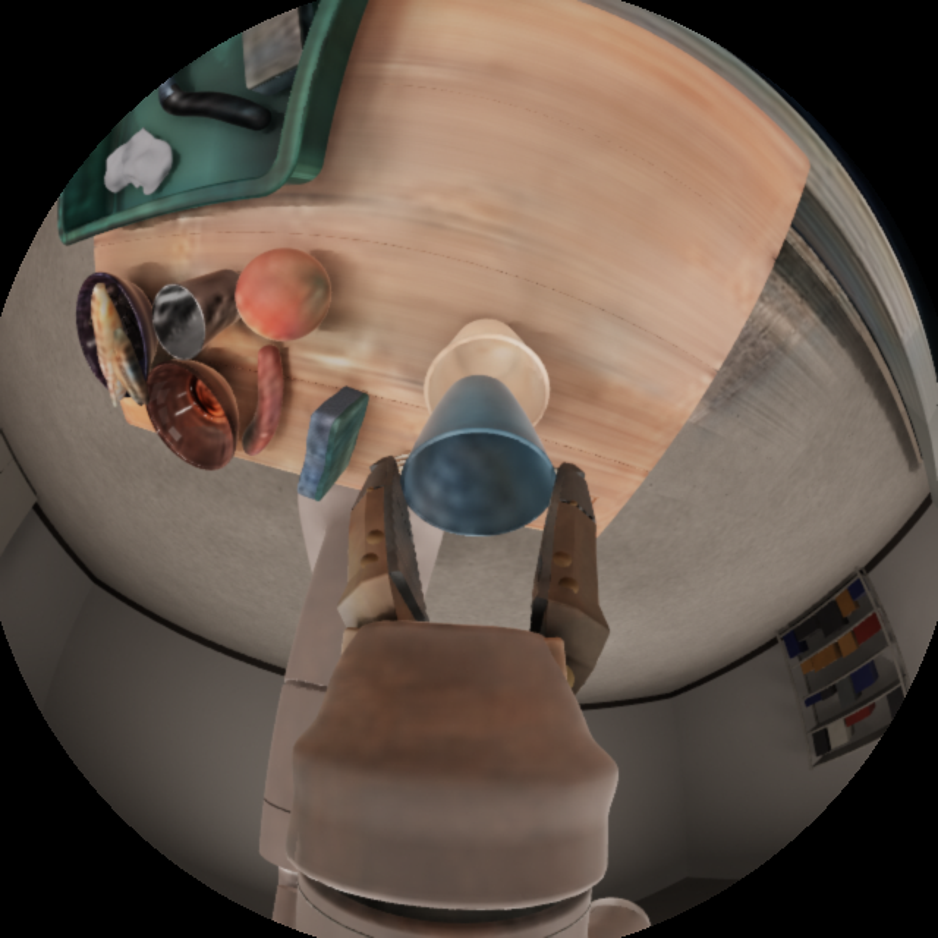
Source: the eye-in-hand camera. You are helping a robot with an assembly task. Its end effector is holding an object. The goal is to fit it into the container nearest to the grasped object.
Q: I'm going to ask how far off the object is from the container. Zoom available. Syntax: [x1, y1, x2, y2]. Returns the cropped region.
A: [340, 270, 590, 520]
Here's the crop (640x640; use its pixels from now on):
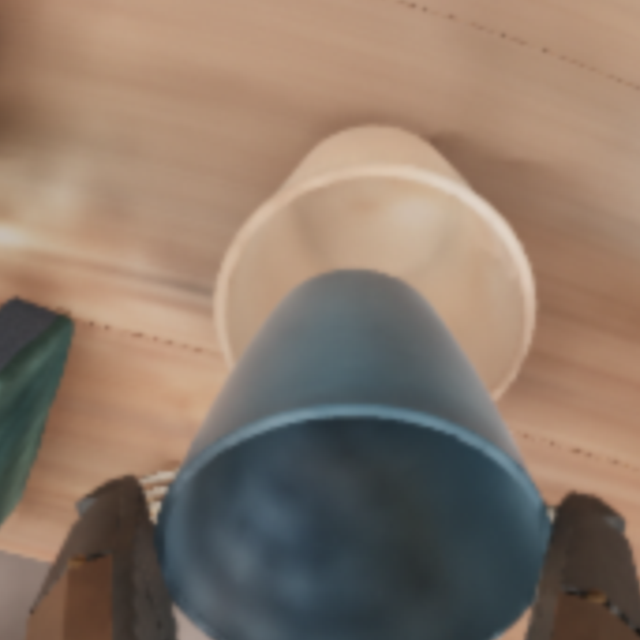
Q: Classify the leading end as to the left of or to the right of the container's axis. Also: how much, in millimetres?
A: left, 5.7 mm
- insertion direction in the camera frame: [0.03, -0.66, 0.75]
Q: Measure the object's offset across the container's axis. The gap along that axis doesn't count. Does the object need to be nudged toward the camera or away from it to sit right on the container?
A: Toward it
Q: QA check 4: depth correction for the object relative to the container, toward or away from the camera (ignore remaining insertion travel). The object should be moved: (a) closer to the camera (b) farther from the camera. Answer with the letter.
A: a
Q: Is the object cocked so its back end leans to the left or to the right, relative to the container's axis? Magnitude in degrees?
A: 0°
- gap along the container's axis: 3.0 mm
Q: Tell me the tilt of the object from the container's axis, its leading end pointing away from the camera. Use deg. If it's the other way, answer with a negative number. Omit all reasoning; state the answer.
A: -3
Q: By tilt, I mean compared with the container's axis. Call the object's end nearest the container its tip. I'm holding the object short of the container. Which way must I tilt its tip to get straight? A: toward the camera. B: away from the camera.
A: B
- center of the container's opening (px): [375, 321]
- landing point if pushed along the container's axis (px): [354, 337]
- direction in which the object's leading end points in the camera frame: [0.03, -0.69, 0.72]
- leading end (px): [354, 342]
